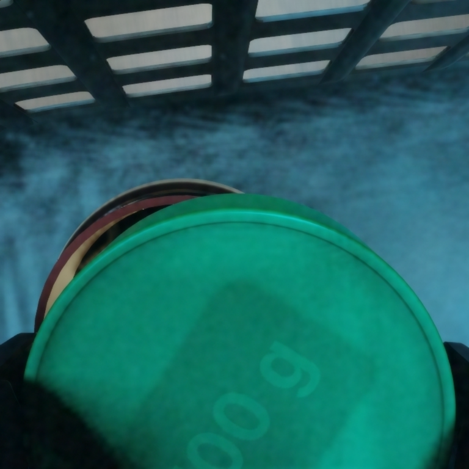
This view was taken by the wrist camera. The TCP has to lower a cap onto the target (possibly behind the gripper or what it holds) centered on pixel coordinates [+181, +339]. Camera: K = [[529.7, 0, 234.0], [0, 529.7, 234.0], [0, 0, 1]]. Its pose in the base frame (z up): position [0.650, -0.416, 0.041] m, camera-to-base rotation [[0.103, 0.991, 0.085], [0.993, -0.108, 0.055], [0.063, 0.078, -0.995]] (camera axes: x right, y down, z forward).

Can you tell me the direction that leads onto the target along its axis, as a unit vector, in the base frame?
[0.00, 0.00, -1.00]
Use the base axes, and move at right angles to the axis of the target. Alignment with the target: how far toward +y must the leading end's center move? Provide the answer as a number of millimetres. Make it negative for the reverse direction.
-10.5
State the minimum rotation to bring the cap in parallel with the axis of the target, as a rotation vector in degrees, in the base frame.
[-4, -4, 0]
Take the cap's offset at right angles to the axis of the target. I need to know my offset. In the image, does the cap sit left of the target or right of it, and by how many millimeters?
Right of it, 10.8 mm
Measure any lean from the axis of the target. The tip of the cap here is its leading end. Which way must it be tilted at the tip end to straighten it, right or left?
left
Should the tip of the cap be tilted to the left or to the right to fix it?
The tip should be tilted to the left.
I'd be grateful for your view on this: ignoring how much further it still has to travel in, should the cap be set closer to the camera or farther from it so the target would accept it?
closer
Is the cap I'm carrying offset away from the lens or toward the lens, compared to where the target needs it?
It's offset away from the lens.
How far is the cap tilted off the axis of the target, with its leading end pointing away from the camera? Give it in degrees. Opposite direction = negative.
-4
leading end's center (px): (237, 372)
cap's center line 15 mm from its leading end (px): (237, 410)
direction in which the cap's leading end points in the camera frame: [0.00, -0.15, 0.99]
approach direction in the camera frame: [-0.06, -0.08, 0.99]
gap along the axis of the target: 10.0 mm
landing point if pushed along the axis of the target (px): (234, 356)
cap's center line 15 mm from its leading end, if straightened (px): (243, 404)
